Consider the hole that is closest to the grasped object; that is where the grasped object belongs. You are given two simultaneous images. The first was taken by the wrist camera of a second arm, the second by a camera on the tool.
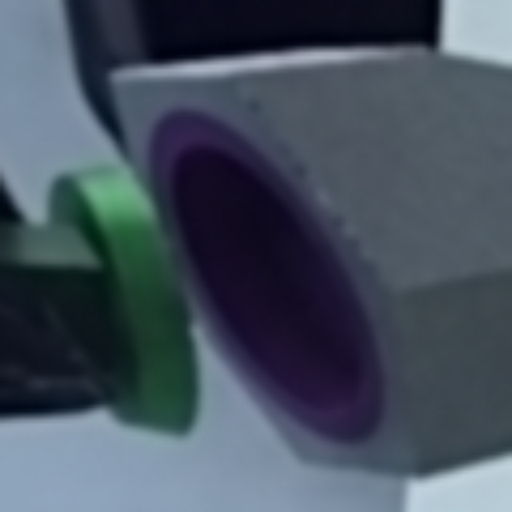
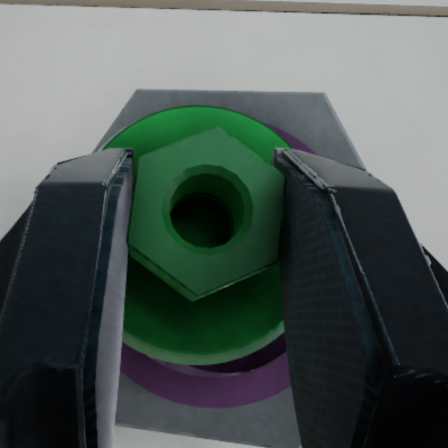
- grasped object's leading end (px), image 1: [151, 305]
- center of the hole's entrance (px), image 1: [267, 283]
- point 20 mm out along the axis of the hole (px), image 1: [135, 308]
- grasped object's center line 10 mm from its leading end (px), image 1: [71, 301]
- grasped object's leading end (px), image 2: [197, 231]
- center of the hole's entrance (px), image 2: [211, 256]
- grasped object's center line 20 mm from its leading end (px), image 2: [206, 211]
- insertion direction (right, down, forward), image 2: [0.23, 0.20, 0.95]
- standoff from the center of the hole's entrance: 16.7 mm
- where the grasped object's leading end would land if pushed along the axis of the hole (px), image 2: [217, 244]
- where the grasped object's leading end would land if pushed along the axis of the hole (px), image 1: [259, 284]
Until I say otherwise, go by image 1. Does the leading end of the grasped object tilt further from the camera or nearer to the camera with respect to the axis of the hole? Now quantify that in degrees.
nearer, 8 degrees
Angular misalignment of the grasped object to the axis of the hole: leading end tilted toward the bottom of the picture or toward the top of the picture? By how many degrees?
down, 15 degrees
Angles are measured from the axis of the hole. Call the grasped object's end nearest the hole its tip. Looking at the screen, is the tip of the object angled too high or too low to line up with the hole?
Too low
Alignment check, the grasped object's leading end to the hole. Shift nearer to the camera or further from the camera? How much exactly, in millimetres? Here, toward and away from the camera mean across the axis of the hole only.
nearer, 2.5 mm
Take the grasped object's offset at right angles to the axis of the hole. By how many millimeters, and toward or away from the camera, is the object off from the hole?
2.5 mm away from the camera.
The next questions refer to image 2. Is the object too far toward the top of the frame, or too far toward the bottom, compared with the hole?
Too far toward the top
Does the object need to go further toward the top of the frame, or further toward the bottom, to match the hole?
Further toward the bottom
